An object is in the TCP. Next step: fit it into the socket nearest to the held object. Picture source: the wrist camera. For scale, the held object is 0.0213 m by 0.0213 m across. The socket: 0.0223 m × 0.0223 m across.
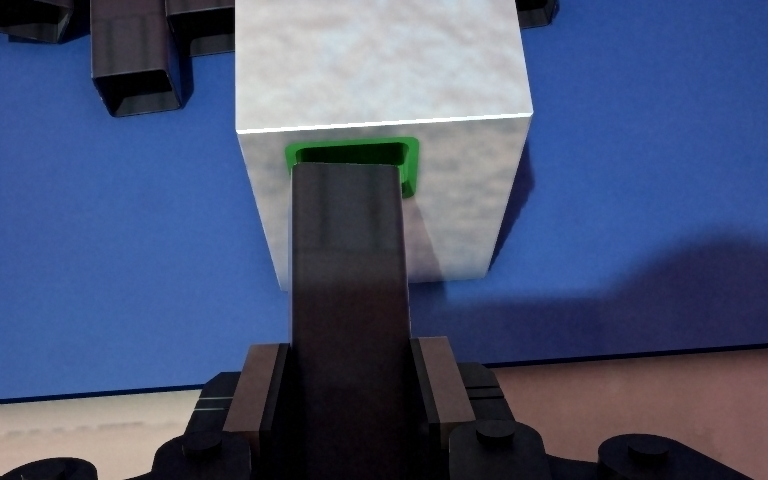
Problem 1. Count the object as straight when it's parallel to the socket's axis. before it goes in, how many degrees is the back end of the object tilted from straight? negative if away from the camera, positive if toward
+3°

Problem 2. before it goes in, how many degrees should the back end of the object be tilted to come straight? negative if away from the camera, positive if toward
-3°

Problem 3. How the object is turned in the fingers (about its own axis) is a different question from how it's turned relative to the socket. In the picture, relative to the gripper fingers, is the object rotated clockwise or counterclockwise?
It's rotated clockwise.

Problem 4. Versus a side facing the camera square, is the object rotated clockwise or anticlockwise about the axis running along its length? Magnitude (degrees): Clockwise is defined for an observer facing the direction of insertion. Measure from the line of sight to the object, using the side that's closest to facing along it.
6° clockwise

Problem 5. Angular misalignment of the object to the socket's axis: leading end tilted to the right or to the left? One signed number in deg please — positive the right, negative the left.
1

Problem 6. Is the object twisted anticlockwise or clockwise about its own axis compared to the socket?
clockwise

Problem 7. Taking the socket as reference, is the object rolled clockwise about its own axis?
yes
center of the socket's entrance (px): [353, 172]
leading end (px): [342, 191]
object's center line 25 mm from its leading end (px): [345, 304]
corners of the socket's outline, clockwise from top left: [294, 148], [409, 141], [406, 194], [303, 200]
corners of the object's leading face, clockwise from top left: [291, 161], [401, 164], [387, 217], [287, 215]
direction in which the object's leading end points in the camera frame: [-0.05, -0.89, 0.46]
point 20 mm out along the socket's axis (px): [359, 262]
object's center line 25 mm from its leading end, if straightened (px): [349, 306]
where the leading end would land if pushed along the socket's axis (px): [341, 174]
